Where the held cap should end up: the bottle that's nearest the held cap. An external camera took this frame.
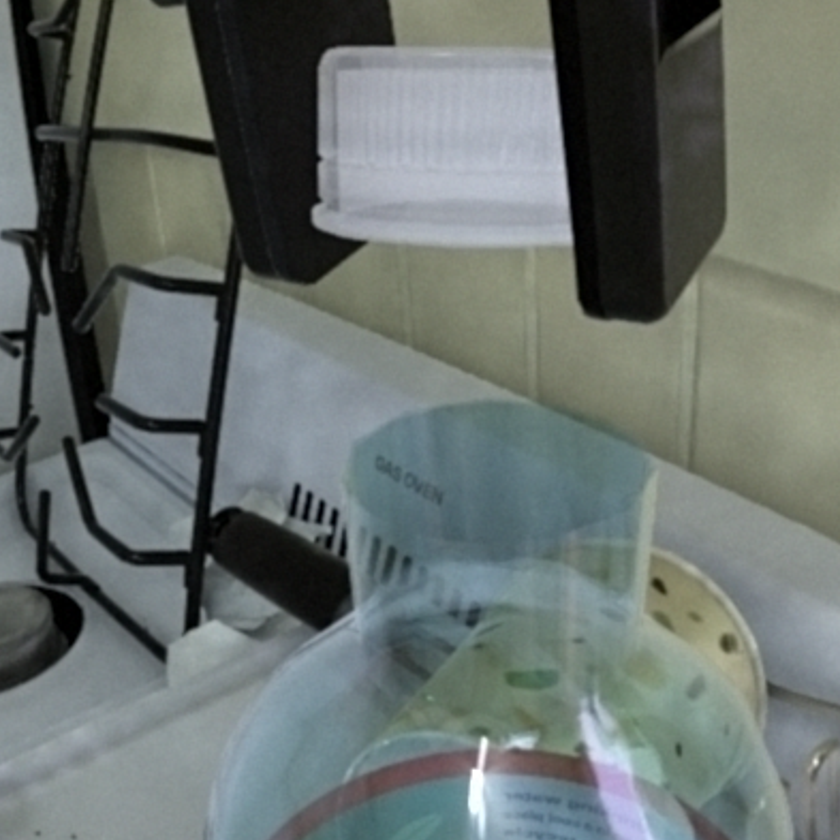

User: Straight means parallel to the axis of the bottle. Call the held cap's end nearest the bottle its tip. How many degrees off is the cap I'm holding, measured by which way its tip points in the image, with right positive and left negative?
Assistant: -2°

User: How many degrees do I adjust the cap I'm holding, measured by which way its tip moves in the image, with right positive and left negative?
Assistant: 2°

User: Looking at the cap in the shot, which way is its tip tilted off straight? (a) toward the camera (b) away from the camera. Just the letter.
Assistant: a

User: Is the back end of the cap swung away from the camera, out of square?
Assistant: Yes

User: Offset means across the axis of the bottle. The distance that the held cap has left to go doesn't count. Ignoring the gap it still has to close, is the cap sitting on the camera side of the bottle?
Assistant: No

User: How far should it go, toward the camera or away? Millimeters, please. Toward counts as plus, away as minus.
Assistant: +16.9 mm

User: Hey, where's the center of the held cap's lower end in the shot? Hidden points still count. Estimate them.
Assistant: (478, 218)

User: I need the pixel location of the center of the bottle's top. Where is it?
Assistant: (497, 460)

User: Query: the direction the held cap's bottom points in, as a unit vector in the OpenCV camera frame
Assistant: [-0.01, 0.87, 0.48]

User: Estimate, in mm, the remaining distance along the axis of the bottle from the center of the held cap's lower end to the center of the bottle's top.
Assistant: 15.1 mm

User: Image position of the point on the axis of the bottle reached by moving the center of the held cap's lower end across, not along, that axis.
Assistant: (493, 274)

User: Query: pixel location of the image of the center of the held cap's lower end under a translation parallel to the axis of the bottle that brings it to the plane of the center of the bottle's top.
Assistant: (482, 377)

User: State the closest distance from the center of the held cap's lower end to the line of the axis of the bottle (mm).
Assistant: 17.0
